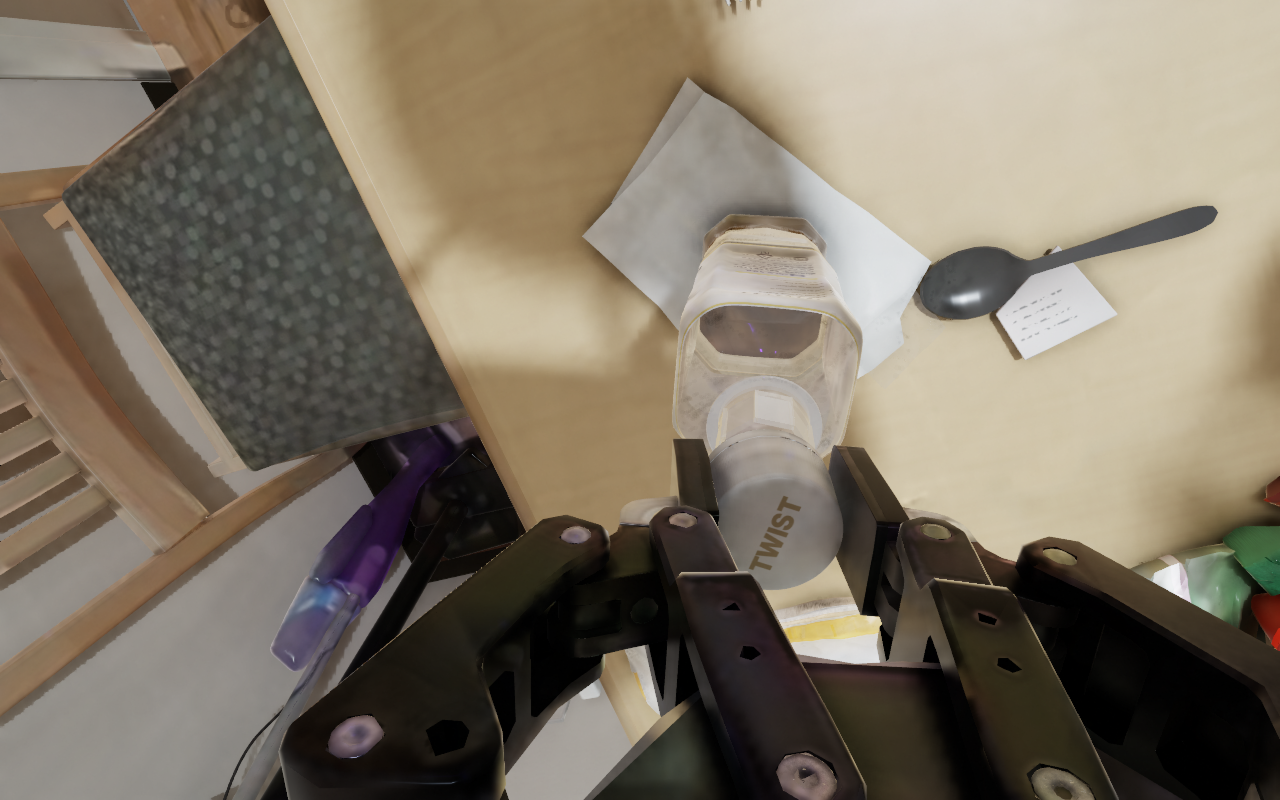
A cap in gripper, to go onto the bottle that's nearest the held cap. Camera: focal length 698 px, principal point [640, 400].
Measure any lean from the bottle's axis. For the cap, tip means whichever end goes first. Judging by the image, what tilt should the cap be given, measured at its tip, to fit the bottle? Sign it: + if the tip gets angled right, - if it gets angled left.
8°

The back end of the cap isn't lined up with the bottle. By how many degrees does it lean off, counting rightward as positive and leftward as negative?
+8°

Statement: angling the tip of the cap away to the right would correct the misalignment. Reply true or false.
true

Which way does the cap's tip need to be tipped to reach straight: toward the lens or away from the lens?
Toward the lens, by 2°.

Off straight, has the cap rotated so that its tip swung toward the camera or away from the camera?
Away from the camera
